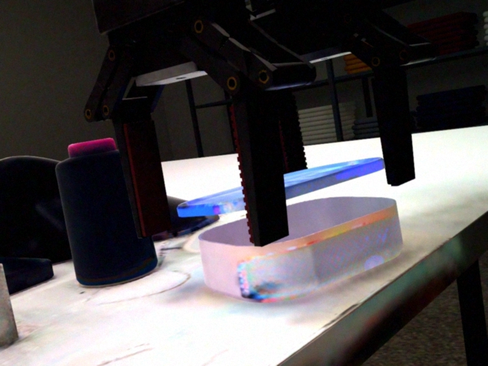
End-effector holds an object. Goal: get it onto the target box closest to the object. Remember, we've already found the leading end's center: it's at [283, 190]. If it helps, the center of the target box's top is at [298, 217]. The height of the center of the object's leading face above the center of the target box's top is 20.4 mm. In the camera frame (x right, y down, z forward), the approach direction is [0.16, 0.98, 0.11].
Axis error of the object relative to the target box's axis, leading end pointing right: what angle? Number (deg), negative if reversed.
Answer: 4
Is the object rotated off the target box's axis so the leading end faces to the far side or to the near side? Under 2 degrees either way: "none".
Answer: Near side
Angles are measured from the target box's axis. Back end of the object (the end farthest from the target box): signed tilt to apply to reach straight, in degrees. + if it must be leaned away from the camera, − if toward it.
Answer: -3°
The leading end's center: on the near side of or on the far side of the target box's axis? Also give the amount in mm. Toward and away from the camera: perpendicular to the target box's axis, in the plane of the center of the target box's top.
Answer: Can't tell exactly from this view: somewhere between 8.0 mm to the near side and 7.0 mm to the far side. I'd look again from closer, or from another side.
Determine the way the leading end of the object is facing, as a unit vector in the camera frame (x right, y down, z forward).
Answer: [0.22, 0.97, 0.06]
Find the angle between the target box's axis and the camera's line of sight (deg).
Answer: 79
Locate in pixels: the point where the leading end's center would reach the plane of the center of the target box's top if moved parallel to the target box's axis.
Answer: [288, 220]
